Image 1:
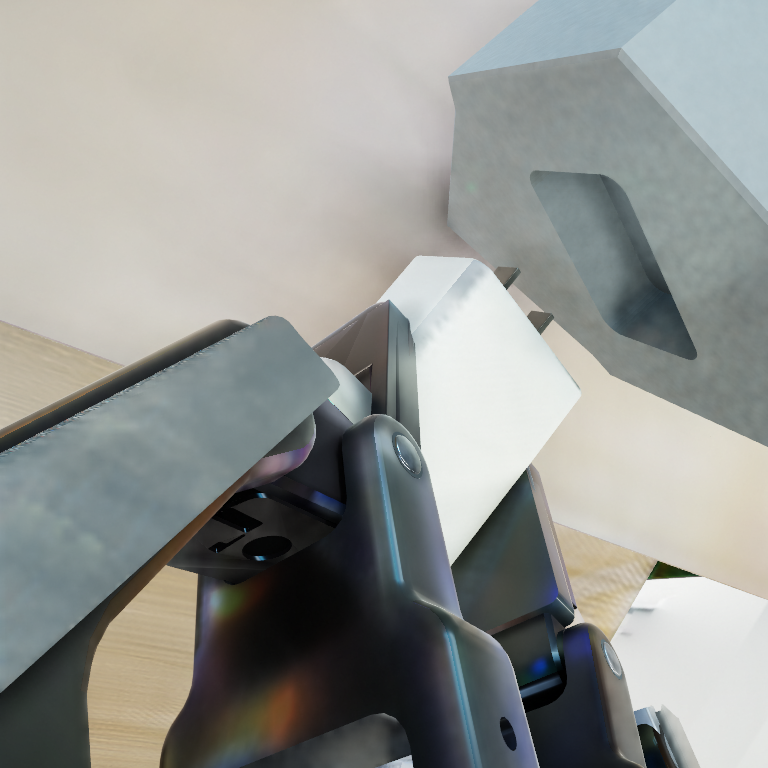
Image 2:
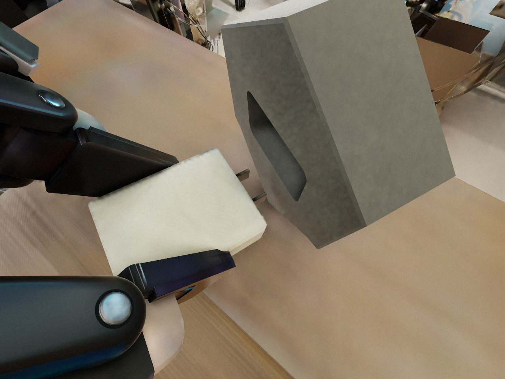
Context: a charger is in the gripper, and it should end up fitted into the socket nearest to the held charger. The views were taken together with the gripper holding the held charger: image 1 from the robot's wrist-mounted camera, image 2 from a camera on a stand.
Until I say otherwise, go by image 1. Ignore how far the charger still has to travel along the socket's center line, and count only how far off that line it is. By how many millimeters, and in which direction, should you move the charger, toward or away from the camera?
16 mm toward the camera
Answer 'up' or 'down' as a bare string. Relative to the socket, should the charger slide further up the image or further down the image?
down
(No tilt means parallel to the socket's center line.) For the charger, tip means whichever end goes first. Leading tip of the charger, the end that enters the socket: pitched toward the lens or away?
Away
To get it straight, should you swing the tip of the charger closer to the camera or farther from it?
closer
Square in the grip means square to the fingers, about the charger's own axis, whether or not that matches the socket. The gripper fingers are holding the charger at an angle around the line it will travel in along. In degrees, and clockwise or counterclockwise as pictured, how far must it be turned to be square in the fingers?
1.7 degrees, counterclockwise
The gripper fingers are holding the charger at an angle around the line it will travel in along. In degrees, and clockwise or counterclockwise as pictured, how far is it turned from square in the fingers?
1.7 degrees, clockwise
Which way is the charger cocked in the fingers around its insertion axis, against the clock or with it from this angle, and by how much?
With the clock, 1.7°
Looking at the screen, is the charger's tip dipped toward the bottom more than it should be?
No
